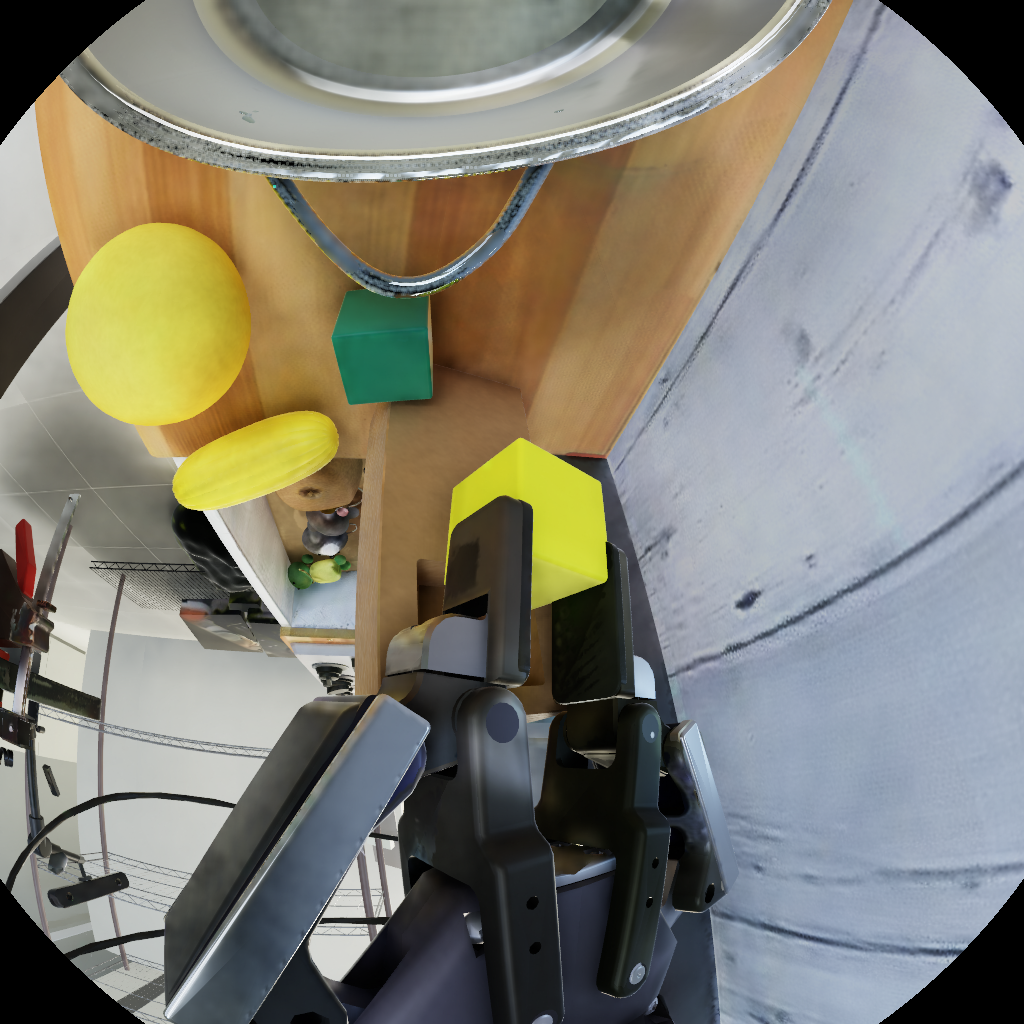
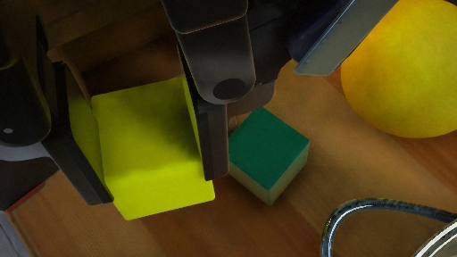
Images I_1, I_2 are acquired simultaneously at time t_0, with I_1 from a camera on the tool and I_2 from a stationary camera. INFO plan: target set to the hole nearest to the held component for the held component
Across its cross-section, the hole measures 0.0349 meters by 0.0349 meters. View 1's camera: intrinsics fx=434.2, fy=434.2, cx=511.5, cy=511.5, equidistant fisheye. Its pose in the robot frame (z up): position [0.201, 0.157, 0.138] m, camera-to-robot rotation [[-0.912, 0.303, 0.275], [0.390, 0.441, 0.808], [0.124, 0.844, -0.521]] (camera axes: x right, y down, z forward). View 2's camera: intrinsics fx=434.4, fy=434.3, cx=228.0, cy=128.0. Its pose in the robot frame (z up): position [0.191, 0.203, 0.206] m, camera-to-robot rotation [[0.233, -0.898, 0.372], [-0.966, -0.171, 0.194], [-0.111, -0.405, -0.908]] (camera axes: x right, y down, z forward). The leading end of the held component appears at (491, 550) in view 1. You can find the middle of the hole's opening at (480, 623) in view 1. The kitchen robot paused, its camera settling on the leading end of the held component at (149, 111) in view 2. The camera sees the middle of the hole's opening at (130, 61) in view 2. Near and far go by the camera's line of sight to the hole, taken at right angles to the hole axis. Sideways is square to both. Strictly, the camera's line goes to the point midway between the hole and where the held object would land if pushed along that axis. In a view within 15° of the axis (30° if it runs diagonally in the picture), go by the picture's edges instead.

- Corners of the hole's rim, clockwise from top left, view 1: (416, 558), (528, 571), (545, 685), (421, 687)
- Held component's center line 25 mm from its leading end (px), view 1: (555, 516)
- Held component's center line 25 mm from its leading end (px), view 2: (160, 180)
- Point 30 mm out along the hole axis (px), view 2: (169, 145)
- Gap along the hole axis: 6.6 mm
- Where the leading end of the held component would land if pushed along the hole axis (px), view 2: (142, 96)
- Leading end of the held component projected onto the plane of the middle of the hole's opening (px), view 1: (482, 560)
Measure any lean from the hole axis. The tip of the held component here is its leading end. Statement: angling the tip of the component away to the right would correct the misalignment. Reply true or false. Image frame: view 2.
false
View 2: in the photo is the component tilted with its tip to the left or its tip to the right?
right
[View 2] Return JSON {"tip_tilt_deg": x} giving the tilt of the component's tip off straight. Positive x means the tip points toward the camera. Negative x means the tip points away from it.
{"tip_tilt_deg": -6}
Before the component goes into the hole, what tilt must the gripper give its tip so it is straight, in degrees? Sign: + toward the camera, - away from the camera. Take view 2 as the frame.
+6°
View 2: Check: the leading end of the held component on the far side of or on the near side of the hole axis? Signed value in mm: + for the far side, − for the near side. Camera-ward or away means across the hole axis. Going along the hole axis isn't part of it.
19.3
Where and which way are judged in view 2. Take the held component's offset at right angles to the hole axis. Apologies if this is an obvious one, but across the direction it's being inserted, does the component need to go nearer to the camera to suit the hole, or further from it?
nearer
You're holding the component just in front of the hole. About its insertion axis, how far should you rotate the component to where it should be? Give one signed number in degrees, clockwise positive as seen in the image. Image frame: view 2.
-5°
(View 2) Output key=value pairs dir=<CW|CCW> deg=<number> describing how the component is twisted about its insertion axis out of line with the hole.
dir=CW deg=5
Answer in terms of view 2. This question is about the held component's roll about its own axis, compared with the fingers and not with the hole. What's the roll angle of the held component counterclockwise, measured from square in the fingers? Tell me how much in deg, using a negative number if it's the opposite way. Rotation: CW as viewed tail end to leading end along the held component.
1
